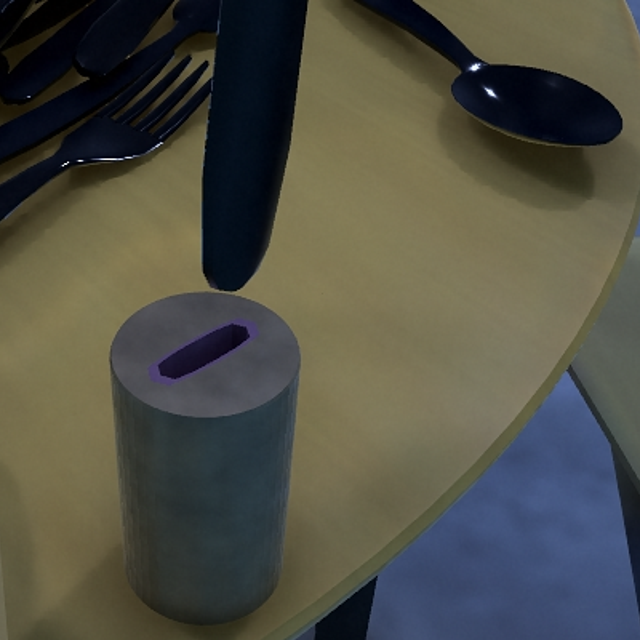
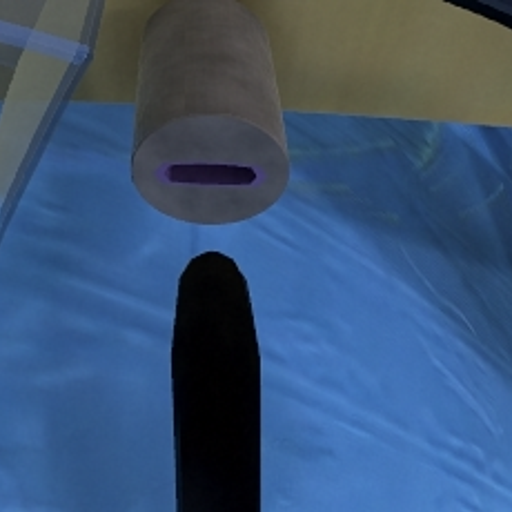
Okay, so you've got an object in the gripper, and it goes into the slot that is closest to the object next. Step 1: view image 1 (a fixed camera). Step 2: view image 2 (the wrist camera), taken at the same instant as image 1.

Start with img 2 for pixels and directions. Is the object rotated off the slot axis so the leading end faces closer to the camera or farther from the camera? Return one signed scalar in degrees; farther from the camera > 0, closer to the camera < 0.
-4

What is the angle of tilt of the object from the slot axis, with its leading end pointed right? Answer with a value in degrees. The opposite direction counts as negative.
1

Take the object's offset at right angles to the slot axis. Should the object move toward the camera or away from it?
toward
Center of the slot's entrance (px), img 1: [204, 350]
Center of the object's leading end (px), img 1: [233, 283]
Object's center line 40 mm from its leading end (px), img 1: [258, 7]
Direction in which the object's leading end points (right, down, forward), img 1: [0.04, 0.68, 0.73]
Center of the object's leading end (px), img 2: [213, 255]
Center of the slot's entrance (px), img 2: [210, 174]
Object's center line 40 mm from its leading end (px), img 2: [212, 473]
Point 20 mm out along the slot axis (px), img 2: [212, 253]
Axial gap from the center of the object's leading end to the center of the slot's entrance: 15.7 mm
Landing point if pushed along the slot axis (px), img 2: [211, 195]
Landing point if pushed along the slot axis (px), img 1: [230, 369]

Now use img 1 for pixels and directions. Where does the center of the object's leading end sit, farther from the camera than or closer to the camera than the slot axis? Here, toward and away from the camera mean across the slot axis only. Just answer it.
Closer

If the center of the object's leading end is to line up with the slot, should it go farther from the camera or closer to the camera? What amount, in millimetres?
Farther, 3.9 mm
